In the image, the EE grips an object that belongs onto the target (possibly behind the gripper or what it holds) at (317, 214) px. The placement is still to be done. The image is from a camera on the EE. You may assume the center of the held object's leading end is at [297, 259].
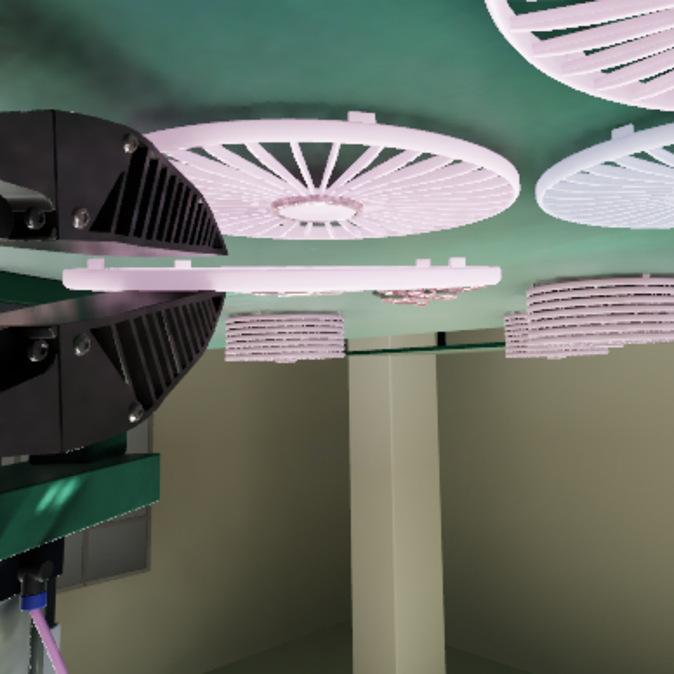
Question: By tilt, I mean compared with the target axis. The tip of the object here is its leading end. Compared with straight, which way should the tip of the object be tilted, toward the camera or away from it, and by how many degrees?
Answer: Away from the camera, 8.4°

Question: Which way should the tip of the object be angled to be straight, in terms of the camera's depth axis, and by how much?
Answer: Away from the camera, 8.4°

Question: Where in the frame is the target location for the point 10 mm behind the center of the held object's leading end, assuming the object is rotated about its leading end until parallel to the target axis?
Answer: [297, 287]

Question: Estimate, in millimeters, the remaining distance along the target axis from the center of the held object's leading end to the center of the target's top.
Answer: 15.4 mm

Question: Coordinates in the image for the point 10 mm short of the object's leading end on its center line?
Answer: [297, 287]

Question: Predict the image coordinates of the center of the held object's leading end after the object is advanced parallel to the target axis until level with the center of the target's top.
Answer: [296, 215]

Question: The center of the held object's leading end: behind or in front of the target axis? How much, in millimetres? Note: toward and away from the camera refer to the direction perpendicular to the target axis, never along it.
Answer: Can't tell exactly from this view: probably between 6.0 mm in front and 6.0 mm behind. I'd look again from closer, or from another side.

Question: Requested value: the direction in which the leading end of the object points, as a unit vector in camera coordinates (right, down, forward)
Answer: [0.00, -1.00, -0.01]

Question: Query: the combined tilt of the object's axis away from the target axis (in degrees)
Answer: 8.4°
